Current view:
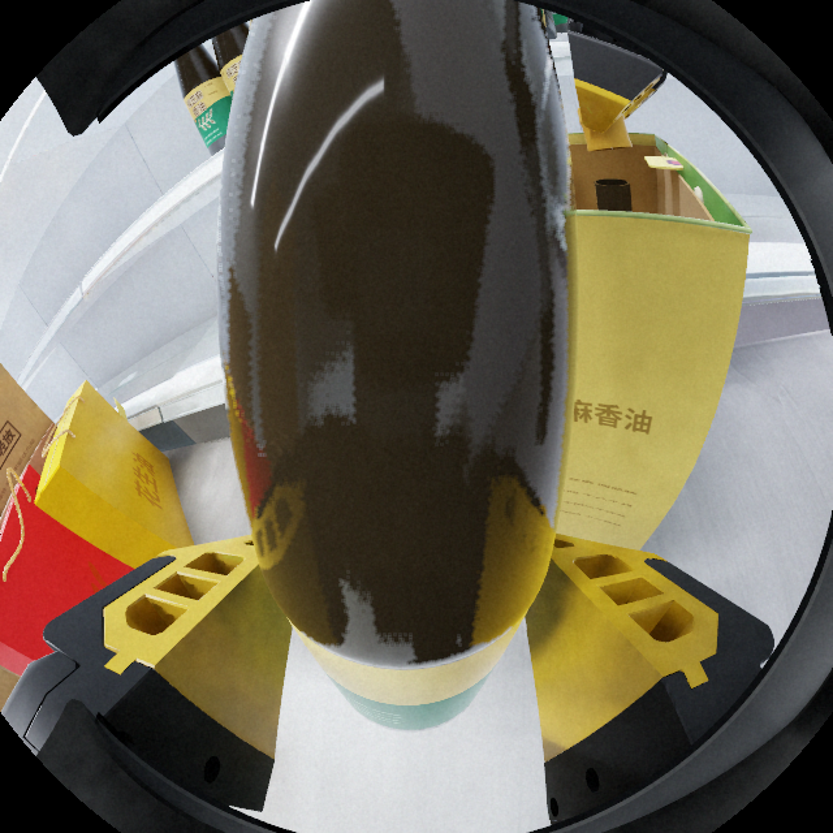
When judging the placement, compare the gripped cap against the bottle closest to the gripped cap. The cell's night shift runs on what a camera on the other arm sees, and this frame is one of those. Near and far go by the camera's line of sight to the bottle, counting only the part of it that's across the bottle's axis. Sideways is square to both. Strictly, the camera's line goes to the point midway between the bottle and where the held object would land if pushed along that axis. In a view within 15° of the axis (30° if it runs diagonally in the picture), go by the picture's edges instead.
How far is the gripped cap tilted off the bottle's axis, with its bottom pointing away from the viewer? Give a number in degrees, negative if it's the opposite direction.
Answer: -10
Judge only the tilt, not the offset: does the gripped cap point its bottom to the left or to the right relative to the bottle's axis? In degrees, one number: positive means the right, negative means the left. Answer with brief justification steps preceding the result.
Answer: Bottom at [610, 148]
10 mm back along its center line: [606, 136]
If it were straight, that would be at [608, 136]
The difference has a component of 1.5 px to the left
At about 1.35 px/mm, that's 1.5 / 1.35 = 1.1 mm
Its back end leans asin(1.1 / 10) = 6° that way, so its bottom points to the right
Answer: 6
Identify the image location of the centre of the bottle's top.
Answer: [611, 182]
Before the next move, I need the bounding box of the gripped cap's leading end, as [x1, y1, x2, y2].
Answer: [588, 146, 632, 151]
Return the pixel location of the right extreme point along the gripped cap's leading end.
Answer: [632, 146]
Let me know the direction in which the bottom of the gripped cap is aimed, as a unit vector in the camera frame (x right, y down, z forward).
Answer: [0.33, 0.78, 0.53]
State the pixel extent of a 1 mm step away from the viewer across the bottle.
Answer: 0.3
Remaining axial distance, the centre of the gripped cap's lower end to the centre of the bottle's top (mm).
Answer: 25.3 mm
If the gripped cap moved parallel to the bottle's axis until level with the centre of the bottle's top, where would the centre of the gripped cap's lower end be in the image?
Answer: [614, 180]
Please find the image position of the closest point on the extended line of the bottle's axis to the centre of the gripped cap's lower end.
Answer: [607, 149]
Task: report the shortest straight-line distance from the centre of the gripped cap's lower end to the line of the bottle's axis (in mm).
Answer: 5.2 mm
